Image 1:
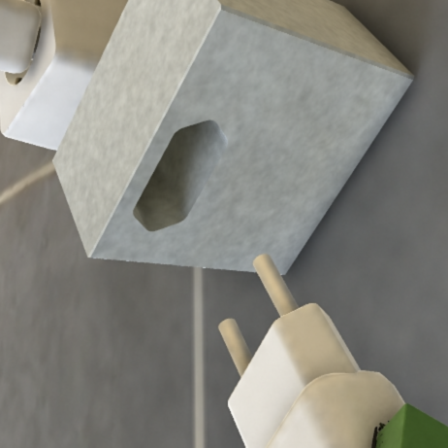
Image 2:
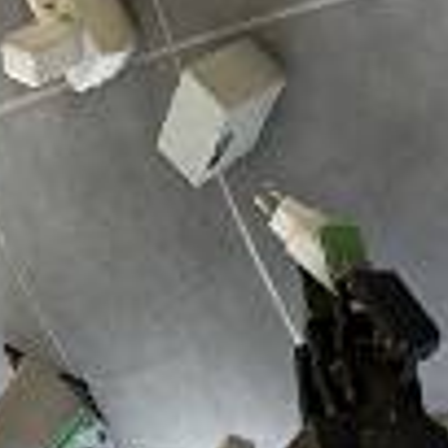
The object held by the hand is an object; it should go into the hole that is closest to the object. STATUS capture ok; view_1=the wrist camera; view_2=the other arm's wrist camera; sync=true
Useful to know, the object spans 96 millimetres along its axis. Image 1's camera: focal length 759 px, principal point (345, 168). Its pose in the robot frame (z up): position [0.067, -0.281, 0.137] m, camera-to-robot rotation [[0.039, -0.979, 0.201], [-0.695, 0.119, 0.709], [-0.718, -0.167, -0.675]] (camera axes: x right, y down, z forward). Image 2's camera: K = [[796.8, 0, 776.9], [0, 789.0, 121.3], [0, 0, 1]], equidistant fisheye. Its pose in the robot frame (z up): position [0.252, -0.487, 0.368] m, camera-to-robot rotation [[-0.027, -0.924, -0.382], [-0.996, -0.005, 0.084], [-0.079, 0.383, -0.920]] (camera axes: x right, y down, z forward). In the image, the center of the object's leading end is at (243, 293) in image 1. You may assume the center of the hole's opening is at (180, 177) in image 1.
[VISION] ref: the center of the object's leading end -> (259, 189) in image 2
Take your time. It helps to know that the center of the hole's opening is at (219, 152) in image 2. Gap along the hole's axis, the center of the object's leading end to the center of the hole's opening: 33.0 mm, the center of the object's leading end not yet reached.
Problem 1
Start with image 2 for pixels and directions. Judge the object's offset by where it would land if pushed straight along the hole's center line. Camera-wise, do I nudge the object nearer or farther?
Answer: nearer
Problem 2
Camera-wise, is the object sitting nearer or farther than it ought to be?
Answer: farther
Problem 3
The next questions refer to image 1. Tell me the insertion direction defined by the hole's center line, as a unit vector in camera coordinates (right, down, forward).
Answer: [-0.47, -0.60, 0.65]
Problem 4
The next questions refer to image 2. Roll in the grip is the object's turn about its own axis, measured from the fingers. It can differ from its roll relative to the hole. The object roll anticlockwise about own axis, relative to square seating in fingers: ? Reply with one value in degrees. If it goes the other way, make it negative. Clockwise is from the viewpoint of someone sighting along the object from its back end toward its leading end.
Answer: 6
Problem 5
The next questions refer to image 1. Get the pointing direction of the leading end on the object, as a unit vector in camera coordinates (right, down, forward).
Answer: [-0.45, -0.61, 0.65]
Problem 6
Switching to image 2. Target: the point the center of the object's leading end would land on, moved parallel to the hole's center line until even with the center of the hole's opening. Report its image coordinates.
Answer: (221, 153)
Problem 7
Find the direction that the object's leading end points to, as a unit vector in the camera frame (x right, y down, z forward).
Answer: [-0.72, -0.67, -0.20]
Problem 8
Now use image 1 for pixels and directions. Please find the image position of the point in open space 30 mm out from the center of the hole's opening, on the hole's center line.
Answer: (229, 268)
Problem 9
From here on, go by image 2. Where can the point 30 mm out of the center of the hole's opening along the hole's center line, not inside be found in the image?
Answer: (253, 185)
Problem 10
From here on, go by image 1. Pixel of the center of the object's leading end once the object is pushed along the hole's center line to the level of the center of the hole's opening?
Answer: (189, 193)
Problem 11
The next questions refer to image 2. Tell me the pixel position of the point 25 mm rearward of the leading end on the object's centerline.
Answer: (288, 218)
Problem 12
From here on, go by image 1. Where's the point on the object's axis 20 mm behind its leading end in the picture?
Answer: (282, 370)
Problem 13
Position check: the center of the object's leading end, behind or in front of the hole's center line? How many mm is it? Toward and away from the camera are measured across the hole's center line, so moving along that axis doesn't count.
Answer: behind, 5.7 mm
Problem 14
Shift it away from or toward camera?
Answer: Toward
